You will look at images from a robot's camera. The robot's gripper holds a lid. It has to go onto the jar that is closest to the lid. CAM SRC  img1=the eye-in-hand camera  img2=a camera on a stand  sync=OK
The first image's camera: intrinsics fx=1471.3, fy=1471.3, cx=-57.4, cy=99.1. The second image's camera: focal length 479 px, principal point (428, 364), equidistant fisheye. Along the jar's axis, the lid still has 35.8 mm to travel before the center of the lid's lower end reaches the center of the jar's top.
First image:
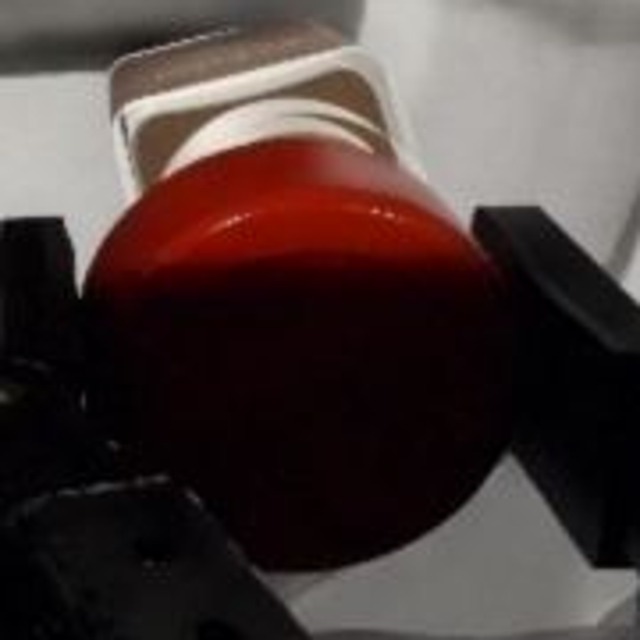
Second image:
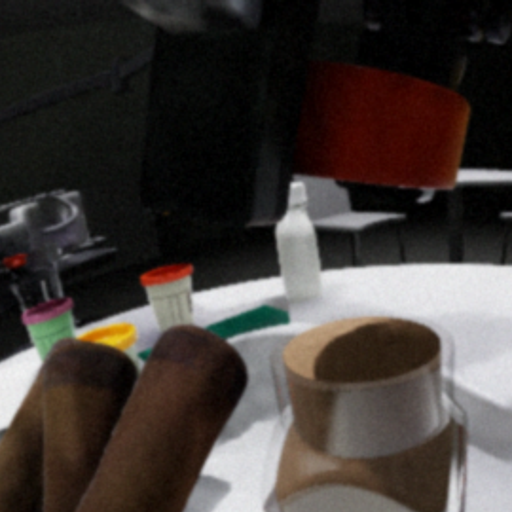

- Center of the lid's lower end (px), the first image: (278, 326)
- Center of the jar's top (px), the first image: (299, 253)
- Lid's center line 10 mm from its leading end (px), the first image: (297, 370)
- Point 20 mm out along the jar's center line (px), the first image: (321, 290)
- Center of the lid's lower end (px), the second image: (327, 167)
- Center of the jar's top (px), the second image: (361, 343)
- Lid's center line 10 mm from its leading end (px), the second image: (336, 109)
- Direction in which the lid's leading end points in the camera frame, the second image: [-0.19, 0.88, 0.43]
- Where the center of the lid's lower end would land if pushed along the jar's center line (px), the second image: (344, 357)
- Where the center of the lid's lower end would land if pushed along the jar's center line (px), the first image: (247, 253)
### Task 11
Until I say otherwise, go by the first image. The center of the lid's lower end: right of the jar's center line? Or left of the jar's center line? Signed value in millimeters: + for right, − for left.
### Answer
-6.9
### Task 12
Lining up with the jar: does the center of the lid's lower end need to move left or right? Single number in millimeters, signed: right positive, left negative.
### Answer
6.9
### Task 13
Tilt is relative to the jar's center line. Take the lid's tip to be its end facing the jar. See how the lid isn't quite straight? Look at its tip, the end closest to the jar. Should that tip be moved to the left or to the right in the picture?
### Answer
Right
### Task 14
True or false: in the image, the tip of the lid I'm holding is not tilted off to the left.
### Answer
False
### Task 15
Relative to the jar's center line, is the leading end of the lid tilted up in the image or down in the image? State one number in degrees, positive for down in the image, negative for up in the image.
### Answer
-11
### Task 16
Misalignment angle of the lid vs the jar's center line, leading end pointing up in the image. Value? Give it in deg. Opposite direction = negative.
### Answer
11
